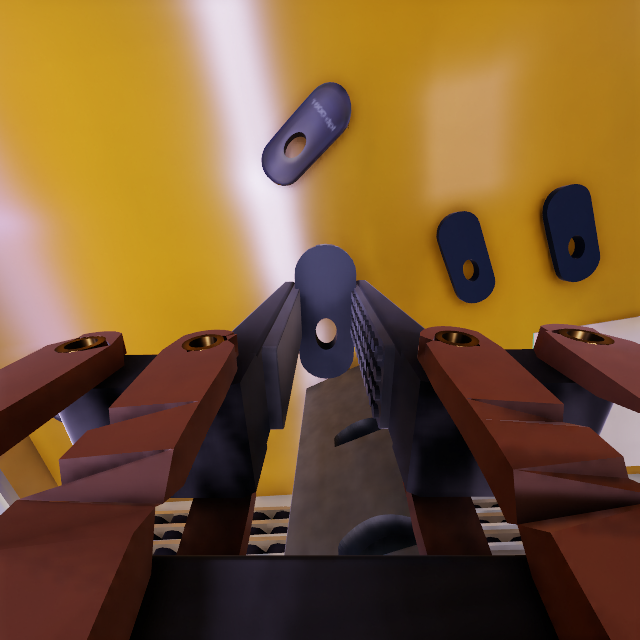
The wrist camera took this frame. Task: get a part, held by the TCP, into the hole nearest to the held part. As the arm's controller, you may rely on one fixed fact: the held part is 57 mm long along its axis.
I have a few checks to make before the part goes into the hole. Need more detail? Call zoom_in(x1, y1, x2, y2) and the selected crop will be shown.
zoom_in(170, 210, 470, 510)
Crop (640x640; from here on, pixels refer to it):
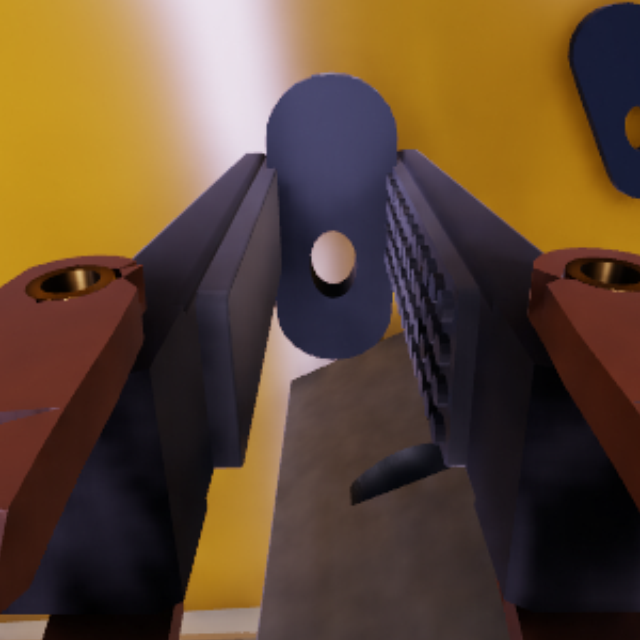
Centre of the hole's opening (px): (403, 467)
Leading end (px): (334, 352)
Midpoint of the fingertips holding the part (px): (331, 206)
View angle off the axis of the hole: 50.1°
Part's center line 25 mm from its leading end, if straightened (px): (277, 253)
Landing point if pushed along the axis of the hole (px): (405, 473)

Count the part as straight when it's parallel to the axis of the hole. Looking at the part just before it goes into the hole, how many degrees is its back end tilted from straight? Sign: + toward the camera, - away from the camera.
+10.3°

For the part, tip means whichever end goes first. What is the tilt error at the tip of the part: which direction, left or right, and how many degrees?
Left, 24.8°

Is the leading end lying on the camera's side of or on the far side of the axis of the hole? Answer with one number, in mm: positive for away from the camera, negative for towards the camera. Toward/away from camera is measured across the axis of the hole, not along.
-2.2

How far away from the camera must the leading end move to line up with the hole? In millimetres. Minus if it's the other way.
+2.2
